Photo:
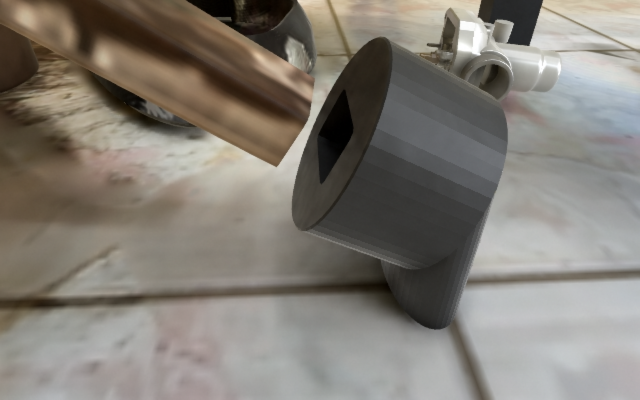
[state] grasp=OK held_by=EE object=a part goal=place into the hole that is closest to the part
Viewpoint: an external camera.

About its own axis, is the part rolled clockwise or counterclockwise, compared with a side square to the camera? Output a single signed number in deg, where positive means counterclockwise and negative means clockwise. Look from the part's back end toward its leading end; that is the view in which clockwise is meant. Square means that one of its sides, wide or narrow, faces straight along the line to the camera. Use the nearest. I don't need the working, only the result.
-25.4

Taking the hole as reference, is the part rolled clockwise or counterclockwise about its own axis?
clockwise

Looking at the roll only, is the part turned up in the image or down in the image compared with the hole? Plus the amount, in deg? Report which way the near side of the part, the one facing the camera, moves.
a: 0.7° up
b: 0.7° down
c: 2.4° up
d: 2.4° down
d

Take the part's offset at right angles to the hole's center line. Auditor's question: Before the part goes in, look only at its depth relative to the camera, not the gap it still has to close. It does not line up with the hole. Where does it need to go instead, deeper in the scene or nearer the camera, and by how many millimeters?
Nearer the camera, 2.0 mm

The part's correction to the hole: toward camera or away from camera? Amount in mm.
Toward camera, 2.0 mm.
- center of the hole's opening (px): [333, 134]
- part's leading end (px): [296, 120]
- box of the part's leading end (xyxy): [274, 75, 315, 171]
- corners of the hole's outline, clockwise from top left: [344, 86], [354, 132], [320, 188], [316, 135]
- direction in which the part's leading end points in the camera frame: [0.85, 0.44, 0.29]
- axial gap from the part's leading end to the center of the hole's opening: 13.6 mm
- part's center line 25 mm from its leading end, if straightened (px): [227, 90]
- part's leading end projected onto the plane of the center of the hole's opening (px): [330, 135]
